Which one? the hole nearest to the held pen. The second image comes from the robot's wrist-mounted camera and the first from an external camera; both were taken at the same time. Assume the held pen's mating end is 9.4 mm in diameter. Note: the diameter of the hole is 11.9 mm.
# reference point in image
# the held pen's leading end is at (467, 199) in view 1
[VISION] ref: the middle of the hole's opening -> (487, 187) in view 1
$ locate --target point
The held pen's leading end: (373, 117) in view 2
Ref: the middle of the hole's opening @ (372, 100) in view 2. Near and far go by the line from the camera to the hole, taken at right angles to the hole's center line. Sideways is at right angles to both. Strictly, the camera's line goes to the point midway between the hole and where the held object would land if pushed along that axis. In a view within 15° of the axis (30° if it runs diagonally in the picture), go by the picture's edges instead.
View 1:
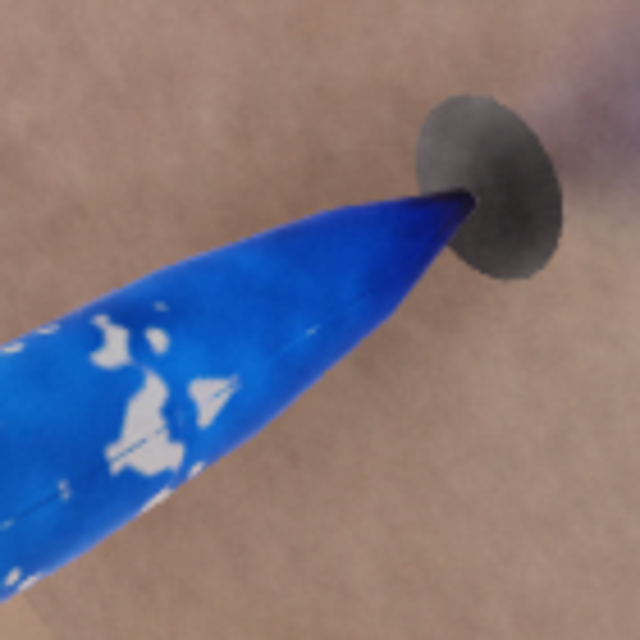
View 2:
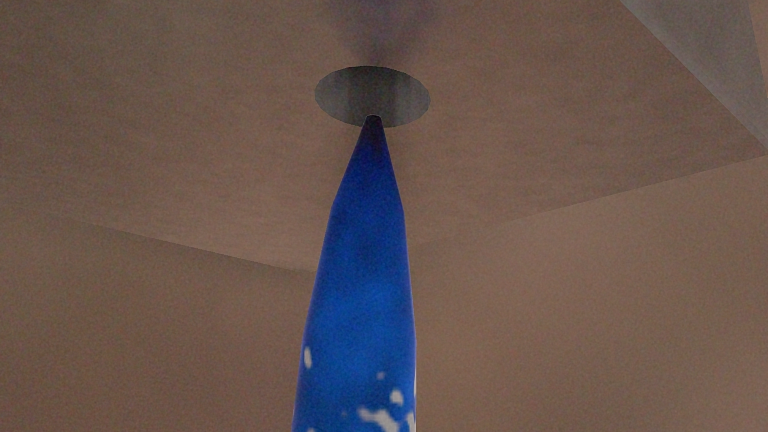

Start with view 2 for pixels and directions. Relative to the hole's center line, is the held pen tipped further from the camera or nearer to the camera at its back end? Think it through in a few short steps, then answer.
If it were straight, the held pen would be seen about 61° from end-on
It's seen about 65° from end-on
Its back end leans 65 - 61 = 4° further from the camera, so its leading end points nearer to the camera
Answer: further

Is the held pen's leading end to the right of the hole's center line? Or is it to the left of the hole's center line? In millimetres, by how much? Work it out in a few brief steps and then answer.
Leading end at (373, 117), hole at (372, 100)
Gap along the axis ≈ 2.1 mm
Pushed straight in, it lands at (374, 100)
Its miss has a component of 2.3 px to the right
Scale that way ≈ 9.67 px/mm
Offset = 2.3 / 9.67 = 0.2 mm
Answer: right, 0.2 mm
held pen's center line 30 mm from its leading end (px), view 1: (82, 423)
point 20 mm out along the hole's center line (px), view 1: (246, 302)
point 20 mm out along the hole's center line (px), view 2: (359, 290)
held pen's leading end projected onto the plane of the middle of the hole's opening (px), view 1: (490, 188)
